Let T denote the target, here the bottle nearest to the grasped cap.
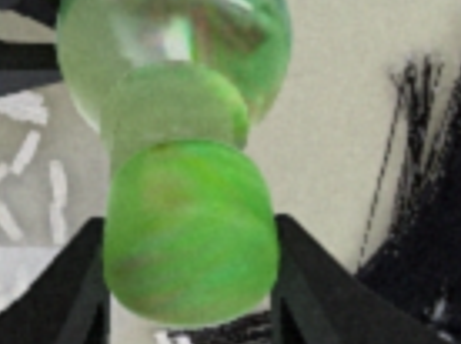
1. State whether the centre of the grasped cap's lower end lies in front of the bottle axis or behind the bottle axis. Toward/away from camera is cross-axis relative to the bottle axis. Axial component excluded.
Behind

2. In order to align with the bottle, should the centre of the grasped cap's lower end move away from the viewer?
No

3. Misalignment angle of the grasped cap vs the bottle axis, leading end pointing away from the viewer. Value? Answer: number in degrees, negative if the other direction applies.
-0.1
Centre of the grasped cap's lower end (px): (188, 202)
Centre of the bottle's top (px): (174, 180)
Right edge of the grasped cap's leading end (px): (269, 200)
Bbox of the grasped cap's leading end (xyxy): [107, 135, 269, 259]
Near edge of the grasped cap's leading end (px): (189, 135)
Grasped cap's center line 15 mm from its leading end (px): (190, 258)
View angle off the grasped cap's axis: 39.5 deg
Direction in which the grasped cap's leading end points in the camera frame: [0.00, -0.40, 0.92]
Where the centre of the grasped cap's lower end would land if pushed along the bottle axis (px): (188, 195)
